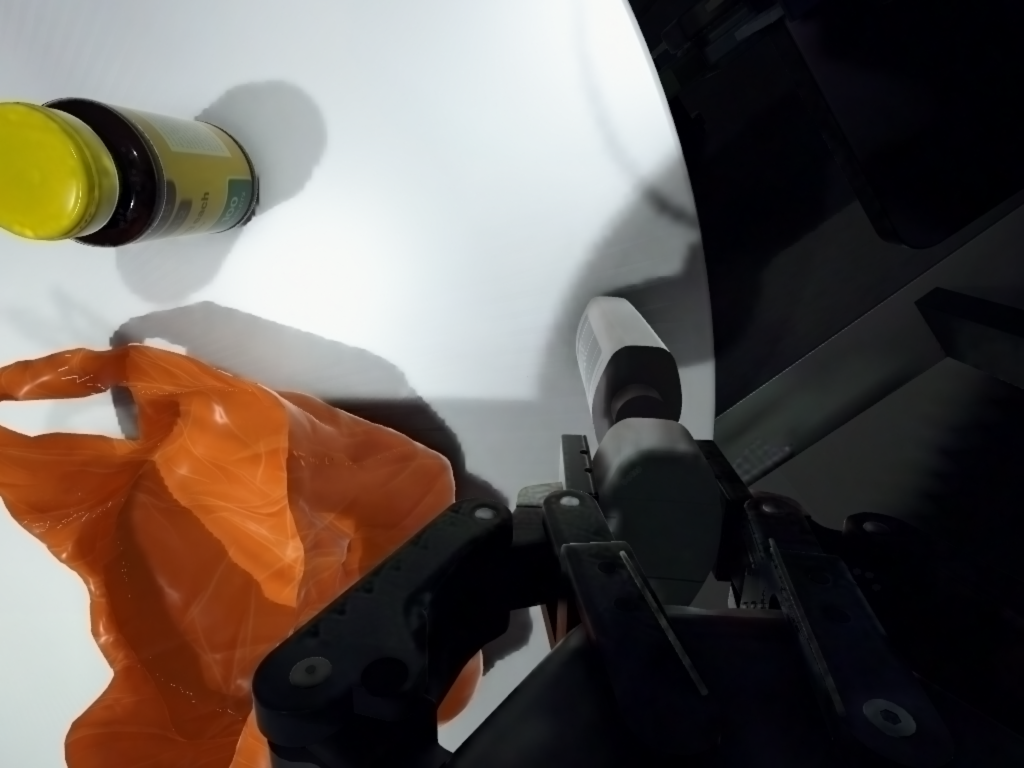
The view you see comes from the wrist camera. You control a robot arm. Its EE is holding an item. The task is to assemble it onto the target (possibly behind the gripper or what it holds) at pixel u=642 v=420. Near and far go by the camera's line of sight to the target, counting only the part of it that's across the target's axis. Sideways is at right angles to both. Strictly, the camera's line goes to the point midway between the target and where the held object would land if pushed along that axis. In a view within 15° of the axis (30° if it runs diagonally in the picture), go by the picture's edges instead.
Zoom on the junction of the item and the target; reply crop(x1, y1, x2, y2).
crop(490, 390, 740, 640)
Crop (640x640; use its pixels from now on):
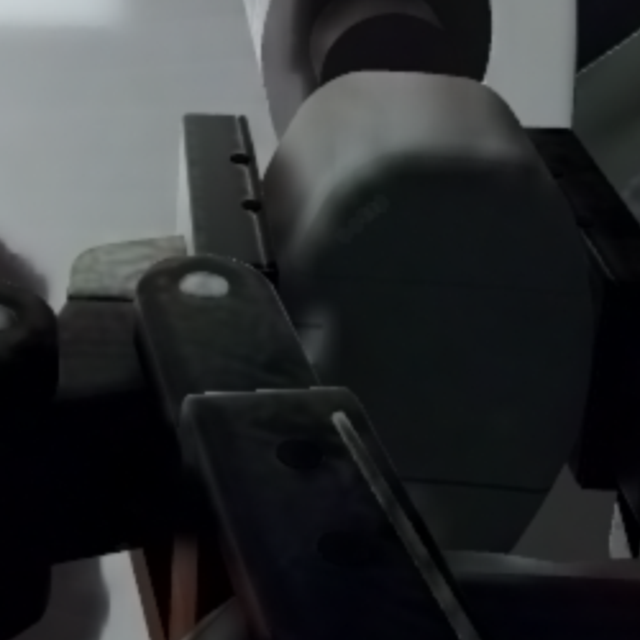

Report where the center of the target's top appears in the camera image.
[390, 77]

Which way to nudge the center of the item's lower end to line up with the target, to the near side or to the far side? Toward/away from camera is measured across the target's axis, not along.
Near side

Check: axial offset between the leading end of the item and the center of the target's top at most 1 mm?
No

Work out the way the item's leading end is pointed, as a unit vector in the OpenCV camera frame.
[0.04, -0.31, 0.95]

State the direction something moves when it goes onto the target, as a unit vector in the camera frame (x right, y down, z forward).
[0.04, -0.32, 0.95]

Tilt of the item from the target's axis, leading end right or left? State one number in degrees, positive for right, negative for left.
0

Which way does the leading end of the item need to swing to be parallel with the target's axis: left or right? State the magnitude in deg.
0 degrees

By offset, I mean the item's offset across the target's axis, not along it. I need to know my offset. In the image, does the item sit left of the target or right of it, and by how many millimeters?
Left of it, 8 mm

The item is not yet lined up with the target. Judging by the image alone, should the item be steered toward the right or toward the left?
Toward the right
